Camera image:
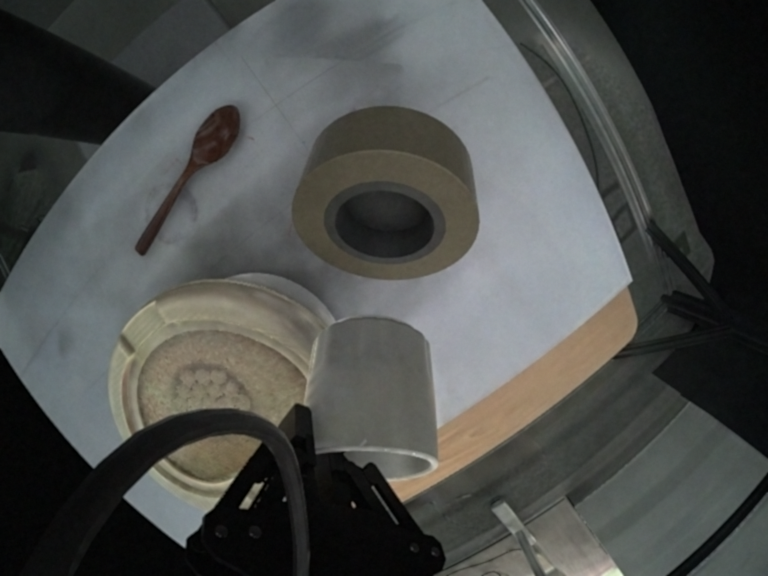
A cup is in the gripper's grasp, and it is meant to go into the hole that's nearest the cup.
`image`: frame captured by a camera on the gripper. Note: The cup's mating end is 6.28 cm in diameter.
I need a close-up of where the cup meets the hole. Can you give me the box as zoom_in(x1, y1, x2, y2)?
zoom_in(190, 100, 630, 540)
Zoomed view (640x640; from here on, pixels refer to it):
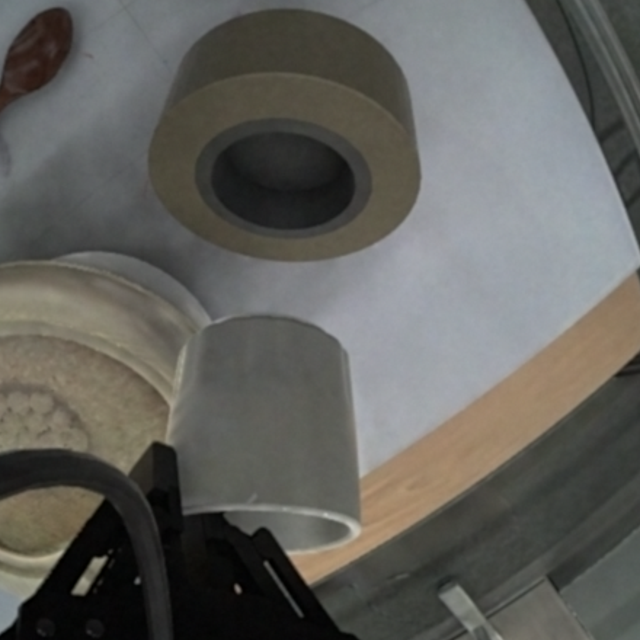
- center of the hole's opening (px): (282, 185)
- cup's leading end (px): (265, 355)
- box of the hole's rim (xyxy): [210, 131, 355, 230]
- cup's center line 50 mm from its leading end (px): (260, 485)
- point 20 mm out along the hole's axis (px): (279, 220)
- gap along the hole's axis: 83.2 mm
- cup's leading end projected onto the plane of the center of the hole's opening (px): (282, 186)
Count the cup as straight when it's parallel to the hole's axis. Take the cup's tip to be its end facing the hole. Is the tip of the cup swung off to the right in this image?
No.
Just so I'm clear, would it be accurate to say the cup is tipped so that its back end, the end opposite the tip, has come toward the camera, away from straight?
Yes
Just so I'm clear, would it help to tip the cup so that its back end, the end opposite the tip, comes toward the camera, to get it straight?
No
